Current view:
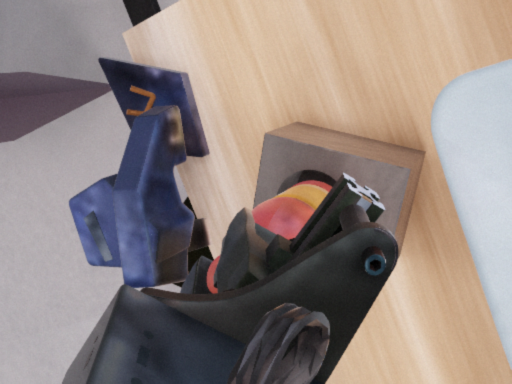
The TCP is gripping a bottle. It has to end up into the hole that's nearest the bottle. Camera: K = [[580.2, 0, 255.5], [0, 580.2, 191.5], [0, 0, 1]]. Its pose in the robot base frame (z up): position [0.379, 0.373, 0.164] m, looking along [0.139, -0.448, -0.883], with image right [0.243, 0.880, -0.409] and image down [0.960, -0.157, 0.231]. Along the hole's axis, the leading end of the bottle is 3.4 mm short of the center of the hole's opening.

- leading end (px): (313, 214)
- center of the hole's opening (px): (311, 207)
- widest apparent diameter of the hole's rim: 77 px
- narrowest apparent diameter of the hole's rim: 70 px
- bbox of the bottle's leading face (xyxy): [280, 180, 348, 248]
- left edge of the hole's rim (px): (275, 203)
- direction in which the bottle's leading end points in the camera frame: [0.31, -0.15, 0.94]
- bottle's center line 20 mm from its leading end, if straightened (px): (298, 226)
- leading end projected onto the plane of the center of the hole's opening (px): (315, 212)

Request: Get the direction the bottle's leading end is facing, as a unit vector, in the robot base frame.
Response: [0.06, -0.12, -0.99]

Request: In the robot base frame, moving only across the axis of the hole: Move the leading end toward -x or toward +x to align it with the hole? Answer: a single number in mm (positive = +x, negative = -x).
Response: -2.8

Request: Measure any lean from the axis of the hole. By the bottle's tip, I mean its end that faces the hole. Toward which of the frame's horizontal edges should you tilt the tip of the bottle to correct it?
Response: Toward the top edge

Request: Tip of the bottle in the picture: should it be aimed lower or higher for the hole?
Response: higher

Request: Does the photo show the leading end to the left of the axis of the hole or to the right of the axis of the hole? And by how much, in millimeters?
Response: 2.3 mm right

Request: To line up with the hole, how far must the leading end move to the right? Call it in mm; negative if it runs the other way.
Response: -2.3

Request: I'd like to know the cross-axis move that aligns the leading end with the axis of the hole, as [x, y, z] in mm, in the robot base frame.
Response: [-2.8, -1.7, 0.0]

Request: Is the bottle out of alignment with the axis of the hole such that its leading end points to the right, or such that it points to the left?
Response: left

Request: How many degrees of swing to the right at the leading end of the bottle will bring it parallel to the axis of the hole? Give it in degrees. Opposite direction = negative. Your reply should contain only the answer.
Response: 6

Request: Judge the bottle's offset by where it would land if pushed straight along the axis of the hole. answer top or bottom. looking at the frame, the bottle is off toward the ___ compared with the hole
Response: bottom
